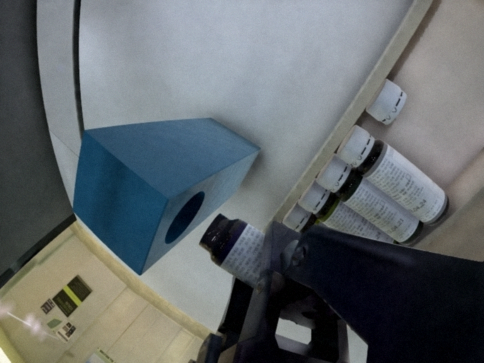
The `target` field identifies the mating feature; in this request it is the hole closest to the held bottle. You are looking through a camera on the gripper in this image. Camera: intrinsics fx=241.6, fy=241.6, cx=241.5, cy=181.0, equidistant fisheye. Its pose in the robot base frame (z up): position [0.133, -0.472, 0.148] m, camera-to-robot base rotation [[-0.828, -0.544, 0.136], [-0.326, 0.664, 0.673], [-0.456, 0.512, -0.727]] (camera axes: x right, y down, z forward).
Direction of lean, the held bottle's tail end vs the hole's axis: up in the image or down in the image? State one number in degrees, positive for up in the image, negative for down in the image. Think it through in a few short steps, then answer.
Leading end at (209, 229)
20 mm back along its center line: (245, 252)
If it were straight, that would be at (245, 253)
The difference has a component of 1.0 px up in the image
At about 2.15 px/mm, that's 1.0 / 2.15 = 0.5 mm
Its tail end leans asin(0.5 / 20) = 1° that way, so its leading end points down in the image
So: 1
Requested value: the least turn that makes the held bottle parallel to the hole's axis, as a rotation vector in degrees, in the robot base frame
[0, 2, 0]
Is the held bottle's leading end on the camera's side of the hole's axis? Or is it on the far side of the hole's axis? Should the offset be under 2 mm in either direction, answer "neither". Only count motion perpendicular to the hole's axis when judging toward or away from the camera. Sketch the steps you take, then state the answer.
Leading end at (209, 229), hole at (185, 218)
Gap along the axis ≈ 10.2 mm
Pushed straight in, it lands at (192, 217)
Its miss has a component of 5.0 px away from the camera
Scale that way ≈ 0.51 px/mm
Offset = 5.0 / 0.51 = 9.8 mm
So: far side
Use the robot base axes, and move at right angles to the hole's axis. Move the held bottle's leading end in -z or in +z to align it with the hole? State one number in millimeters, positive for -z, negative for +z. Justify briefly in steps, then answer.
Move down in the image ≈ 2.3 mm, along [0.00, 0.54, 0.84]
Move away from the camera ≈ -10.0 mm, along [0.00, 0.84, -0.54]
z: 2.3 × 0.84 + -10.0 × -0.54 = 7.3 mm
So: -7.3
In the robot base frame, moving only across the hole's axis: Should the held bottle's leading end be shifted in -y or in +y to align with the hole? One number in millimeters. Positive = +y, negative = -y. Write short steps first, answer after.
Move down in the image ≈ 2.3 mm, along [0.00, 0.54, 0.84]
Move away from the camera ≈ -10.0 mm, along [0.00, 0.84, -0.54]
y: 2.3 × 0.54 + -10.0 × 0.84 = -7.2 mm
So: -7.2
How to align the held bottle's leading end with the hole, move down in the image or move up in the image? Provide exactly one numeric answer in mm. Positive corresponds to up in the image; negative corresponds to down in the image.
-2.3
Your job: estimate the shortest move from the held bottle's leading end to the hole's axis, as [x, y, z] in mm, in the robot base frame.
[0.0, -7.1, 7.3]
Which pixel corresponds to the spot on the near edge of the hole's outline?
(178, 213)
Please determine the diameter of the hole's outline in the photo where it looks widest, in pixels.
64
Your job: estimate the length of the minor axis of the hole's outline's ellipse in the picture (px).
16
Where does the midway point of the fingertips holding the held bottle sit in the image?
(268, 260)
